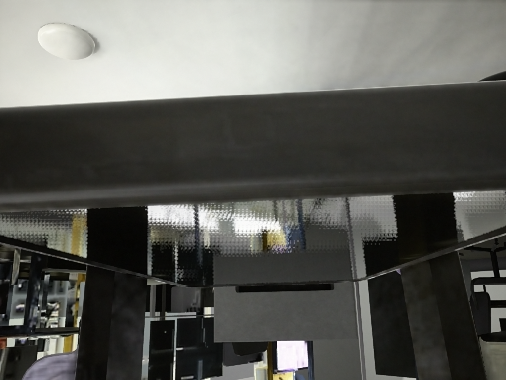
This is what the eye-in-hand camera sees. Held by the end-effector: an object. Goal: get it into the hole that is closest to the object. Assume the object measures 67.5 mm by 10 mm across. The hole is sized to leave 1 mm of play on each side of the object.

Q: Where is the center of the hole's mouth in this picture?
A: (284, 282)

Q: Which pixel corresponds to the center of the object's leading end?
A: (272, 272)

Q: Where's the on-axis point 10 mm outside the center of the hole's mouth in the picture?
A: (284, 282)

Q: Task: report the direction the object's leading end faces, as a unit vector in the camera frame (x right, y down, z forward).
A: [0.05, 0.27, 0.96]

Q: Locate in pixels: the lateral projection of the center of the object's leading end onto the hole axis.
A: (285, 261)

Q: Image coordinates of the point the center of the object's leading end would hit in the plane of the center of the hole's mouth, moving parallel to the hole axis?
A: (276, 288)

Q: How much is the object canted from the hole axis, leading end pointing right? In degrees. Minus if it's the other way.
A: -1

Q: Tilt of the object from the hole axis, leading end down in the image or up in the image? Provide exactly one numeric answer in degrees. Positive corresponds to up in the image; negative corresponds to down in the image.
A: 0

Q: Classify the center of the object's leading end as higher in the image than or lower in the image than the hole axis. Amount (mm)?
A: 4 mm lower

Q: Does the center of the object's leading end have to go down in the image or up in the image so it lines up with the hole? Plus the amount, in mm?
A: 4 mm up

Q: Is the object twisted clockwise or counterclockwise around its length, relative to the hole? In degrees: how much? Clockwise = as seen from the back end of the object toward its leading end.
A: 1 degree counterclockwise
